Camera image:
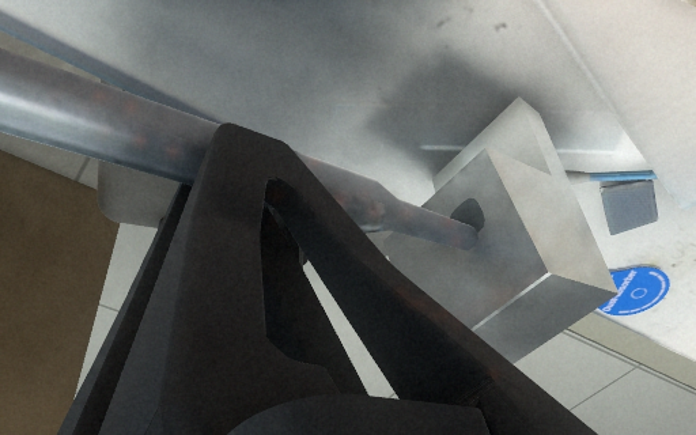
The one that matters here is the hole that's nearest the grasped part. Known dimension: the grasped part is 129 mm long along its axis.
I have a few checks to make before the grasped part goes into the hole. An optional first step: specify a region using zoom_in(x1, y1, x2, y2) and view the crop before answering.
zoom_in(380, 130, 550, 300)
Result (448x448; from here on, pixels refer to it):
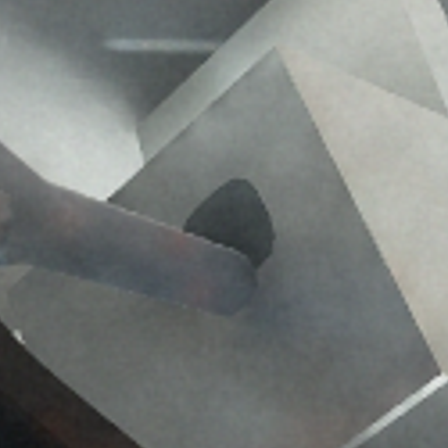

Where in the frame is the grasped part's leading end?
(237, 286)

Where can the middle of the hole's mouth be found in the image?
(226, 237)

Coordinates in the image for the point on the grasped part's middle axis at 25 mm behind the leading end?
(39, 223)

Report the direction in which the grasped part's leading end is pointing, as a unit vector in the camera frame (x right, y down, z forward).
[0.77, 0.23, 0.59]

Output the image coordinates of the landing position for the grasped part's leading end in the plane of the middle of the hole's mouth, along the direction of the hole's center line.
(245, 288)

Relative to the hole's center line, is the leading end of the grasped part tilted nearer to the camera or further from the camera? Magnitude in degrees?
Nearer, 1.6°

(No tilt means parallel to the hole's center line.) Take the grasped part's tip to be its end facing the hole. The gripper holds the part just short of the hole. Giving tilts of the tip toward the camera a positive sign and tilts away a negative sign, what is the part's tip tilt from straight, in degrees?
+1.6°

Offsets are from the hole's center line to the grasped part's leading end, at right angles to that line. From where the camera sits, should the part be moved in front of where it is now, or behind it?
behind

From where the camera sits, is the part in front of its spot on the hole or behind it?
in front
